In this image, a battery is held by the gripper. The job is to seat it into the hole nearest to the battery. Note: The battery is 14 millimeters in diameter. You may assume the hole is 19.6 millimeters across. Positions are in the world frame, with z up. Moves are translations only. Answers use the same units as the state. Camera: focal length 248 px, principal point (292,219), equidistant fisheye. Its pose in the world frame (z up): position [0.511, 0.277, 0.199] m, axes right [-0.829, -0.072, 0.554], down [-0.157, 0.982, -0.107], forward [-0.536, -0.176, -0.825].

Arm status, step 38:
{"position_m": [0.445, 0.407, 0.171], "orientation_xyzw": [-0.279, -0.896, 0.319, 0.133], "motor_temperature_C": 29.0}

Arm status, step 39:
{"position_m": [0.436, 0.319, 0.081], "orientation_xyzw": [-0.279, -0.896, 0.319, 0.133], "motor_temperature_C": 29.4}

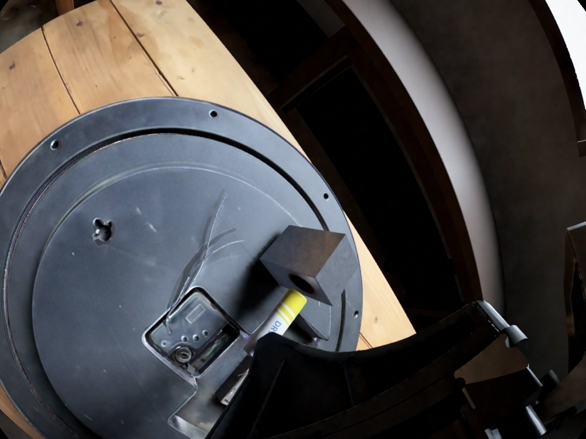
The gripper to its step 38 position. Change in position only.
[0.009, 0.088, 0.090]
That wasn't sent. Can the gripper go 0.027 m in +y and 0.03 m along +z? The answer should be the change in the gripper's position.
[0.000, 0.027, 0.030]
